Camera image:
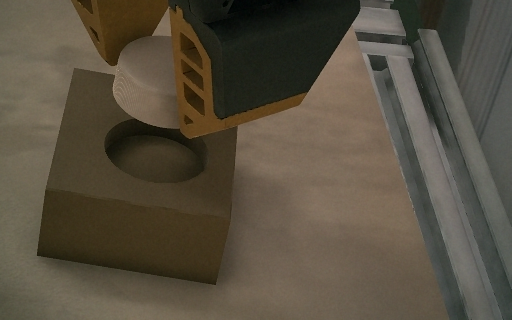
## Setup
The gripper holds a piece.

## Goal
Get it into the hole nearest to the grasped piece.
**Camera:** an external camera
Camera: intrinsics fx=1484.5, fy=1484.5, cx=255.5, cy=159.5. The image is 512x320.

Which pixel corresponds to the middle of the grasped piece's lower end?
(164, 96)
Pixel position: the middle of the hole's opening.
(157, 149)
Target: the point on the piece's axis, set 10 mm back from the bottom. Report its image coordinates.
(169, 72)
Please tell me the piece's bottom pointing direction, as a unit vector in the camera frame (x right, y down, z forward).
[-0.20, 0.77, 0.61]
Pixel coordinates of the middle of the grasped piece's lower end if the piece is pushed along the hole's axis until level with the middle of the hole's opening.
(156, 141)
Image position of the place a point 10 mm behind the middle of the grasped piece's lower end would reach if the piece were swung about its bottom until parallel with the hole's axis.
(169, 72)
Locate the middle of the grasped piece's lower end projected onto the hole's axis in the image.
(165, 104)
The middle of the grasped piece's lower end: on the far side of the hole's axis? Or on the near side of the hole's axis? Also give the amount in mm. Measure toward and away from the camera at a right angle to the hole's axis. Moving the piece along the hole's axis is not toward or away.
Far side, 4.7 mm
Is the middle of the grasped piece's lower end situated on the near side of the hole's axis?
No
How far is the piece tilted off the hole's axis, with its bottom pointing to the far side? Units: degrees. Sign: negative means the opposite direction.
0.4
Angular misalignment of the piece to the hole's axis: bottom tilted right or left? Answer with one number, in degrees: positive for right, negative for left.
-0.8
